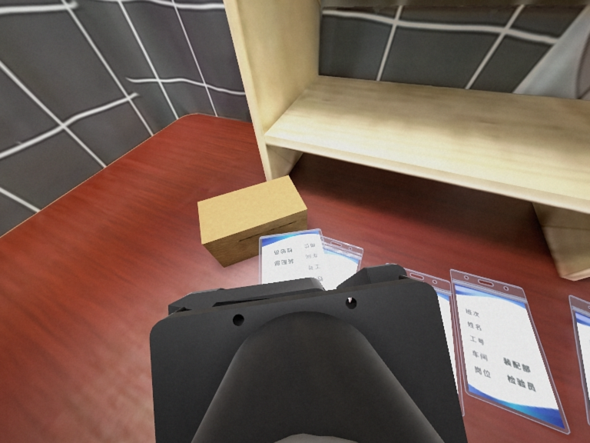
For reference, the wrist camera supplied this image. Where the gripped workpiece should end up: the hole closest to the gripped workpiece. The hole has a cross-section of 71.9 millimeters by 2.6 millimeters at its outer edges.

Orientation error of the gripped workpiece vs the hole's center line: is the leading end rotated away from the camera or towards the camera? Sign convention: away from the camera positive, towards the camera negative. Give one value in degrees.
+7
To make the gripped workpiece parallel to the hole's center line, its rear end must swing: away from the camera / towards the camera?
Away
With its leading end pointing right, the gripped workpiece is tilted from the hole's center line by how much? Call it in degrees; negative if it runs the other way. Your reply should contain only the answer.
+14
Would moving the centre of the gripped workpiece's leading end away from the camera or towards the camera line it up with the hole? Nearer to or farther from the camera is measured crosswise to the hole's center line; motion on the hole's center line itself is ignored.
Towards
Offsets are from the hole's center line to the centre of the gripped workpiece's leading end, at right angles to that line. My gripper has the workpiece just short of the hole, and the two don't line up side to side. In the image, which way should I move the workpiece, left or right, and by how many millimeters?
Left, 23.6 mm
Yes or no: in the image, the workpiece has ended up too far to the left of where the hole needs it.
No
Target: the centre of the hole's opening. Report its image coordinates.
(267, 231)
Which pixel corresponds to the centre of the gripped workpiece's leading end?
(290, 232)
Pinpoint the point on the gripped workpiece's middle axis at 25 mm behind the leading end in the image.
(292, 251)
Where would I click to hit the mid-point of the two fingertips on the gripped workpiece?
(298, 300)
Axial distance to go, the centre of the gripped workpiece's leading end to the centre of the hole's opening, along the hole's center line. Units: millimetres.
10.4 mm
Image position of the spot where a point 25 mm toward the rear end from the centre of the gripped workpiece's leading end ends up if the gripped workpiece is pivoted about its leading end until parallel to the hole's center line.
(298, 250)
